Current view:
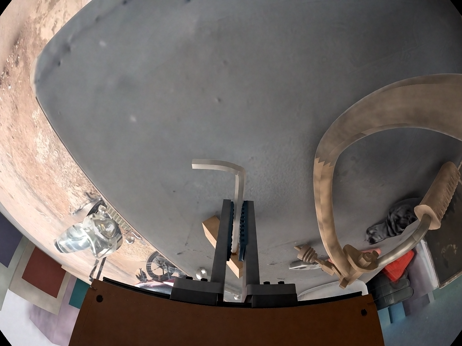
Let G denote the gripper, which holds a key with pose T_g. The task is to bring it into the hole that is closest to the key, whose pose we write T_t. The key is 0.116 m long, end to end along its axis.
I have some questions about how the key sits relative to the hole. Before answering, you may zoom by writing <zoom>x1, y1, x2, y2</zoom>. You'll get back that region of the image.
<zoom>180, 200, 280, 300</zoom>
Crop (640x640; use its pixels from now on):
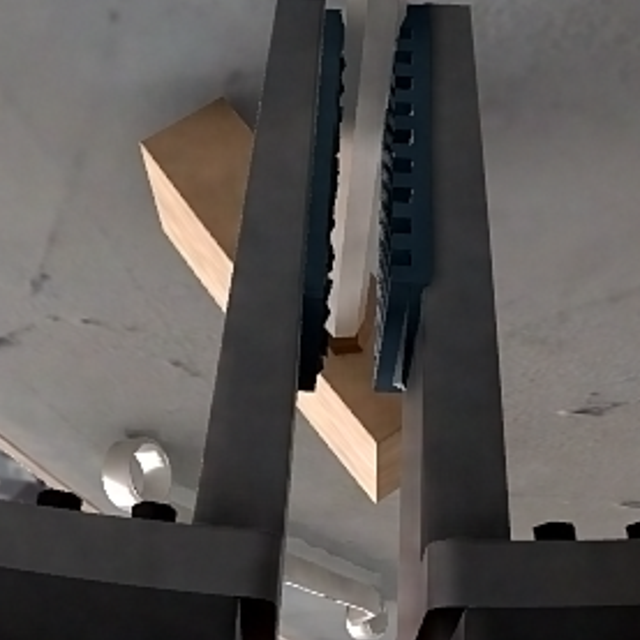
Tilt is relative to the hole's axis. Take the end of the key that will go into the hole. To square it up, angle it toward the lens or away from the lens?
Away from the lens
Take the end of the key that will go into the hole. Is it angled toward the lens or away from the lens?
Toward the lens
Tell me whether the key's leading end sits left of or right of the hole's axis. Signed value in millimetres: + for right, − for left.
-0.5
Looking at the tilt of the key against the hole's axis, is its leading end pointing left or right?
Left
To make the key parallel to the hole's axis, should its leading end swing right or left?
Right
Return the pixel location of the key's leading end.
(342,320)
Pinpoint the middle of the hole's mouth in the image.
(346,333)
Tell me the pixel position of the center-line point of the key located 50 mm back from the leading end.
(358,148)
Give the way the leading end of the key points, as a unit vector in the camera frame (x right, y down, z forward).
[-0.03, 0.78, 0.63]
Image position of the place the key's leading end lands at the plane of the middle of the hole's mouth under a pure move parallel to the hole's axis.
(343,334)
